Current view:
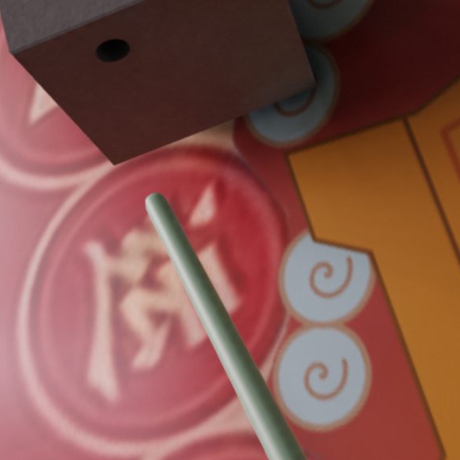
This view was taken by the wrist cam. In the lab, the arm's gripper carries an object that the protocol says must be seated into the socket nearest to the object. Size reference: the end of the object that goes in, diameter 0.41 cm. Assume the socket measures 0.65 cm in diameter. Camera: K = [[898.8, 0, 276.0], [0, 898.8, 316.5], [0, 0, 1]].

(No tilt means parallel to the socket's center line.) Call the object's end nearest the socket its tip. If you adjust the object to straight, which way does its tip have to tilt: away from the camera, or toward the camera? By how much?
Toward the camera, 16 degrees
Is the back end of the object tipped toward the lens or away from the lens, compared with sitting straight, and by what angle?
Toward the lens, 16°
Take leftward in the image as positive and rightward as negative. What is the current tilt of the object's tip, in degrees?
9°
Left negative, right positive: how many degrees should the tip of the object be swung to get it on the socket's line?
9°
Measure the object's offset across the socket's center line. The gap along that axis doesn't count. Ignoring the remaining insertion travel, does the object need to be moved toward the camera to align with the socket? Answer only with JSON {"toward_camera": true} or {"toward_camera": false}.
{"toward_camera": false}
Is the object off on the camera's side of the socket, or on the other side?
the camera's side
